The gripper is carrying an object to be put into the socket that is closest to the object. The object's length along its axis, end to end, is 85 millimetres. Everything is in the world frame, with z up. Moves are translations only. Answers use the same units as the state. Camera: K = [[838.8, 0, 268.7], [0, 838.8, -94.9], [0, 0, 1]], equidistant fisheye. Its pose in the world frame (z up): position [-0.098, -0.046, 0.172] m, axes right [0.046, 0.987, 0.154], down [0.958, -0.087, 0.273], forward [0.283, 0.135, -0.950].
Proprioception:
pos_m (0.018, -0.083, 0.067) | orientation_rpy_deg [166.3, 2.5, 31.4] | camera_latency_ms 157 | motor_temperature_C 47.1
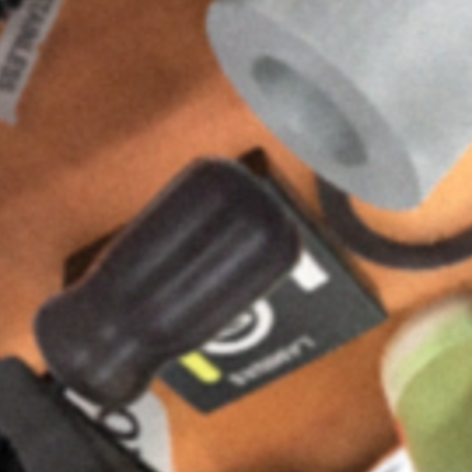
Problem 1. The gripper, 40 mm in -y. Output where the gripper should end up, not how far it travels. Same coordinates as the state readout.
(0.018, -0.123, 0.067)
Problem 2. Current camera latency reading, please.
157 ms
